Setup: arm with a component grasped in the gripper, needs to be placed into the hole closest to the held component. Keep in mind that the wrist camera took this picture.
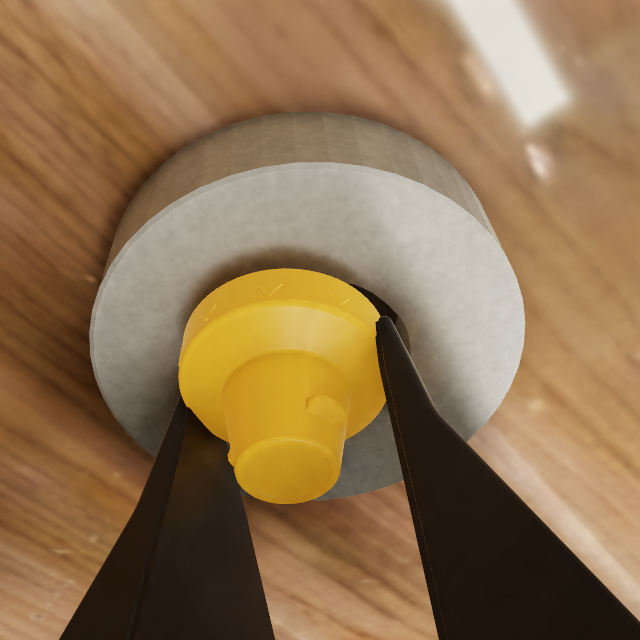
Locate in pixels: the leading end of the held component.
(285, 350)
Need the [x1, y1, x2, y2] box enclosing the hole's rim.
[208, 279, 410, 433]
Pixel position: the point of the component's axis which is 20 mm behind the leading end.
(286, 425)
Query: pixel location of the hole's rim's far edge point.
(314, 434)
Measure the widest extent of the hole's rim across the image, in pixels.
202
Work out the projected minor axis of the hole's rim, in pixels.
154
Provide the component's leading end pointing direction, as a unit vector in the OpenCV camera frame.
[-0.05, -0.64, 0.76]
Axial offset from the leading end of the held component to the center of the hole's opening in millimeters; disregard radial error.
7 mm
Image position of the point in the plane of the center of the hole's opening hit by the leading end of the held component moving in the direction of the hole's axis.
(284, 328)
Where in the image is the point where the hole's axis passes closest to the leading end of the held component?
(312, 385)
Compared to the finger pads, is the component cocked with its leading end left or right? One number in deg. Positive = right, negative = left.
0
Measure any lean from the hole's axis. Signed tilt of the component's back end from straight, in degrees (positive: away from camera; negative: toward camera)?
+3°
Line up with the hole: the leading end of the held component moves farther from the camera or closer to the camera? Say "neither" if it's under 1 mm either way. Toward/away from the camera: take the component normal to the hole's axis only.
Farther
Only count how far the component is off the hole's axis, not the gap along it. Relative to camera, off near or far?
Near
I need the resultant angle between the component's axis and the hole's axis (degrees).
3
